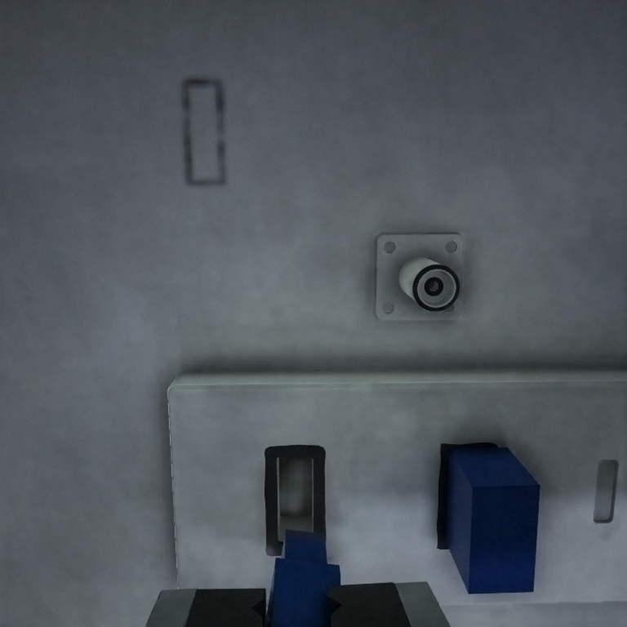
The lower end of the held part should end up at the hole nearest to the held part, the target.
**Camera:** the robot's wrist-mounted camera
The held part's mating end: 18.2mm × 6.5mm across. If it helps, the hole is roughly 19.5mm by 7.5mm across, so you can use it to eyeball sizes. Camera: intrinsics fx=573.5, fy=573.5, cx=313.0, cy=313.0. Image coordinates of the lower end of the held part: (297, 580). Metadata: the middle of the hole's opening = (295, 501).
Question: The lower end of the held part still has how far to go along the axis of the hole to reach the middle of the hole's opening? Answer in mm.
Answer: 22.6 mm

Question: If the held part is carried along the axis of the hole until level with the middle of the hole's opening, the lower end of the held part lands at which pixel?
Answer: (297, 509)

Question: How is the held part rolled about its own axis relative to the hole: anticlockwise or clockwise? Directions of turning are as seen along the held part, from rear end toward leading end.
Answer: Clockwise

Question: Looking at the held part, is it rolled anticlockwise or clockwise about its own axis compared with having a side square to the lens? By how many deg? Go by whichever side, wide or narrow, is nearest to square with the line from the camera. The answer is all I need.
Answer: 9° clockwise

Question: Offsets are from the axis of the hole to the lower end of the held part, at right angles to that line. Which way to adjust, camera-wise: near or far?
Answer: Near.

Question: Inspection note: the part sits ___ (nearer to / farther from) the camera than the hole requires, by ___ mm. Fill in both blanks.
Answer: Farther from, 1.8 mm

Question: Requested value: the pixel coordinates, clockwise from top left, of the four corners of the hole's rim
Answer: (276, 456), (313, 456), (313, 544), (277, 544)

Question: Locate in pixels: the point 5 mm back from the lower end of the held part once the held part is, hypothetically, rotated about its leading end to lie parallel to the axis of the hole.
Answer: (296, 600)

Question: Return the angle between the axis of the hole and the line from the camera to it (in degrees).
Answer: 29

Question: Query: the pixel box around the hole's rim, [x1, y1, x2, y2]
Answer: [276, 456, 313, 544]

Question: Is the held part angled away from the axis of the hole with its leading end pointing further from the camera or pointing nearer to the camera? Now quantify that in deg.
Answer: 1° nearer

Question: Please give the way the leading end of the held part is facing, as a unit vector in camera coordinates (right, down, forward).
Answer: [-0.03, -0.21, 0.98]
